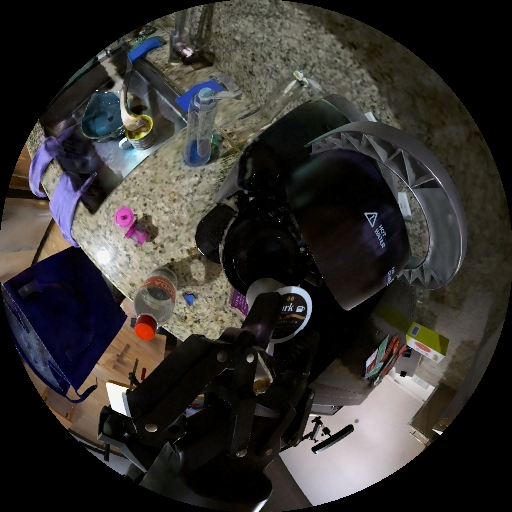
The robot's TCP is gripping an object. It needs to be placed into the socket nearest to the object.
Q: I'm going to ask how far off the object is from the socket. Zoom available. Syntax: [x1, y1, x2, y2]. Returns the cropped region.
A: [180, 180, 350, 350]
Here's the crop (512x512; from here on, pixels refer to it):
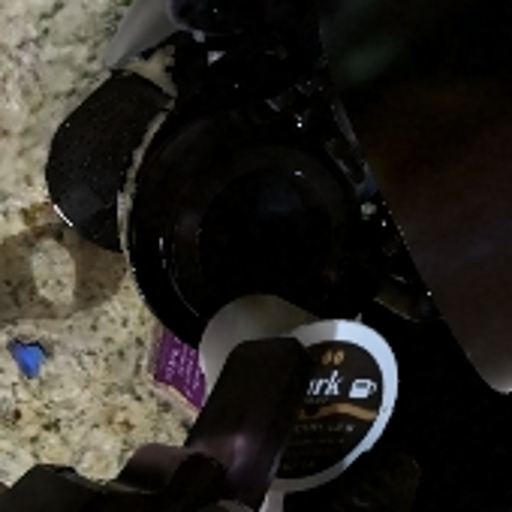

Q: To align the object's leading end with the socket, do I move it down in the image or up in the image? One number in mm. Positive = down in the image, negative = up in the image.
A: -33.0

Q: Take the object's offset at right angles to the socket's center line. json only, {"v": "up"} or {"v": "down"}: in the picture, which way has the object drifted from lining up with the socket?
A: {"v": "down"}

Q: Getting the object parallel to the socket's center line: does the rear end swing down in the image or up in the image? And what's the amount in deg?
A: Up, 1°

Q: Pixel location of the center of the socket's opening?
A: [268, 242]

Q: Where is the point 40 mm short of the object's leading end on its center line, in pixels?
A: [310, 407]

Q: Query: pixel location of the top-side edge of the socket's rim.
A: [269, 168]

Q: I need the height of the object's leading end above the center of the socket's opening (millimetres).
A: 3.7 mm

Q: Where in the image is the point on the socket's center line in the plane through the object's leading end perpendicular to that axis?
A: [273, 245]

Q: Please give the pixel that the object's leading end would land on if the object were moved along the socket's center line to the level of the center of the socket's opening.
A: [248, 341]
